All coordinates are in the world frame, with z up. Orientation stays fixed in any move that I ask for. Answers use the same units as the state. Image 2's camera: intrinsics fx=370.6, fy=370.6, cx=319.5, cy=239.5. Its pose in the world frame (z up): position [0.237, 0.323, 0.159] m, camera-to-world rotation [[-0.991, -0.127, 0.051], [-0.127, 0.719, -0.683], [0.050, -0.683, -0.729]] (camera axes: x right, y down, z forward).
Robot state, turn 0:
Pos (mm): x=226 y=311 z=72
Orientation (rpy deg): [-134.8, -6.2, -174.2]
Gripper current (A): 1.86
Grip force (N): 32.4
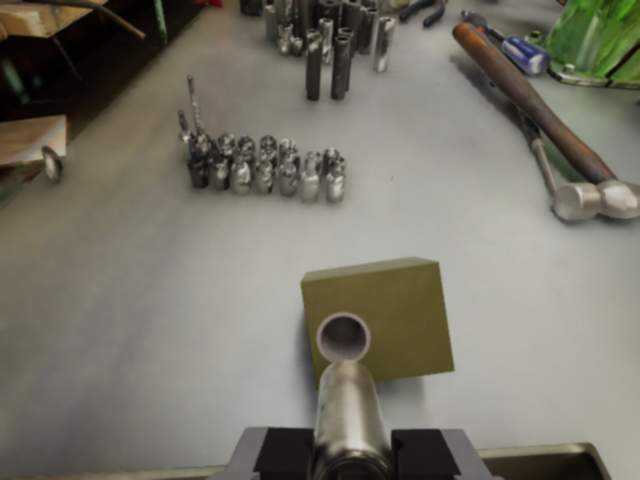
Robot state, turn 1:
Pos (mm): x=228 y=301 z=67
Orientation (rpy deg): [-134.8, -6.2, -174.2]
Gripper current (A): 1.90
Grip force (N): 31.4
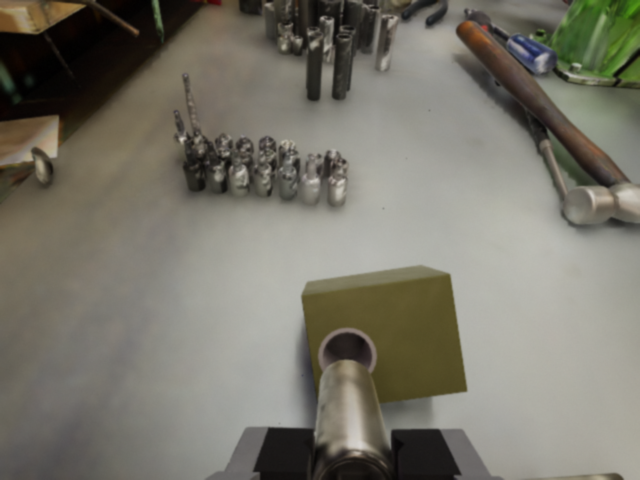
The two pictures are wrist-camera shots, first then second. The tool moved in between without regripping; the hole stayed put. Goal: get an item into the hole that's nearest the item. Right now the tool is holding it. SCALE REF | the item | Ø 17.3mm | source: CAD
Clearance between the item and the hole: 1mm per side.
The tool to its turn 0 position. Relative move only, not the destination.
x=-2 y=10 z=5
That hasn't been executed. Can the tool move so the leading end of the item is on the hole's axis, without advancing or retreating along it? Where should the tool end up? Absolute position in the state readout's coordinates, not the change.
x=226 y=300 z=68
